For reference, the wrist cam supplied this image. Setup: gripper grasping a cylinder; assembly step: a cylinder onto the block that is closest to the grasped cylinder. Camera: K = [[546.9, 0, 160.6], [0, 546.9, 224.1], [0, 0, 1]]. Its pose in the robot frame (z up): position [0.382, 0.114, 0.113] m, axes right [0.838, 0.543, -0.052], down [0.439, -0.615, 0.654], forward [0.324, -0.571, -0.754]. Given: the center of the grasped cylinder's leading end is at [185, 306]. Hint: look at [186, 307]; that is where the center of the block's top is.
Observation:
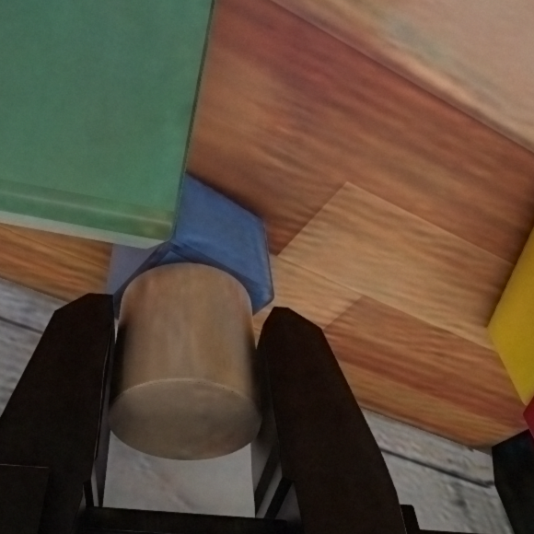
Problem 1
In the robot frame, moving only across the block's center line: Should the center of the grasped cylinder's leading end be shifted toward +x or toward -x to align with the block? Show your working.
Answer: Move to the right ≈ 0.1 mm, along [0.83, 0.56, 0.00]
Move further from the camera ≈ 2.4 mm, along [0.56, -0.83, 0.00]
x: 0.1 × 0.83 + 2.4 × 0.56 = 1.4 mm
So: +x
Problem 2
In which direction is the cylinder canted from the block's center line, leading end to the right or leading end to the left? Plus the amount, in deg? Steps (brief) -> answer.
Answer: Leading end at [185, 306]
20 mm back along its center line: [184, 383]
If it were straight, that would be at [184, 383]
The difference has a component of 0.3 px to the right
At about 5.03 px/mm, that's 0.3 / 5.03 = 0.1 mm
Its back end leans asin(0.1 / 20) = 0° that way
So: 0°
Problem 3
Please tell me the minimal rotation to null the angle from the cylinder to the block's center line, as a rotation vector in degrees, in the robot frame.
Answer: [0, 0, 0]
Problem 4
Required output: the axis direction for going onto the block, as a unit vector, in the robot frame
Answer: [0.00, 0.00, -1.00]
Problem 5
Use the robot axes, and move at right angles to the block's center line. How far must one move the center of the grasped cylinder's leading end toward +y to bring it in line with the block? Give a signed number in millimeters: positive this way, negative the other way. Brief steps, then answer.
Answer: Move to the right ≈ 0.1 mm, along [0.83, 0.56, 0.00]
Move further from the camera ≈ 2.4 mm, along [0.56, -0.83, 0.00]
y: 0.1 × 0.56 + 2.4 × -0.83 = -1.9 mm
So: -1.9
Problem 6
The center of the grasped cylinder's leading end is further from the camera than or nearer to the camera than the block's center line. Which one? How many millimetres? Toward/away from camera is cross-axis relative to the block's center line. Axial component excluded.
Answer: 2.4 mm nearer
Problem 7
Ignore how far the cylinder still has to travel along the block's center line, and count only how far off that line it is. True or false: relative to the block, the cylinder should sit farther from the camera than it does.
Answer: True
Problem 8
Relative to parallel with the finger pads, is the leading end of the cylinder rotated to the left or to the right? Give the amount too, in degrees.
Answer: 0°
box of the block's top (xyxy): [100, 242, 277, 359]
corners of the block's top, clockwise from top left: [166, 242], [277, 299], [202, 359], [100, 314]
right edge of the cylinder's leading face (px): [251, 308]
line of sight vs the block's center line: 49°
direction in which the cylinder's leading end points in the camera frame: [0.05, -0.66, 0.75]
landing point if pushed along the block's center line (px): [186, 300]
